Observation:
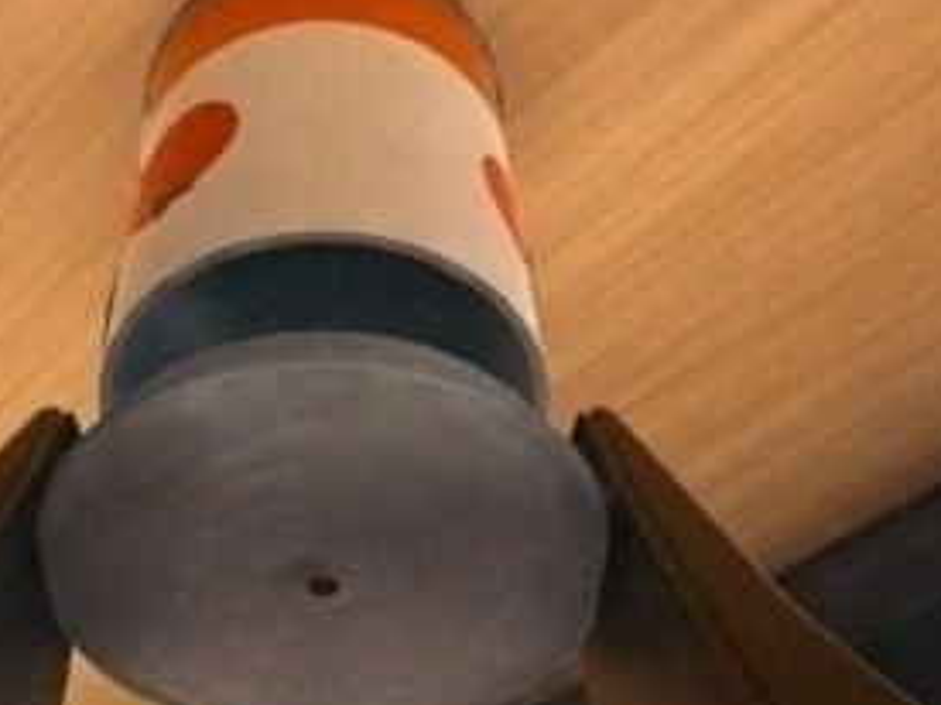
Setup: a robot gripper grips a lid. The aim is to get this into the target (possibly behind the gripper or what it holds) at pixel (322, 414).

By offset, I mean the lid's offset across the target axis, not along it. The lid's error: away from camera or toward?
Toward the camera.
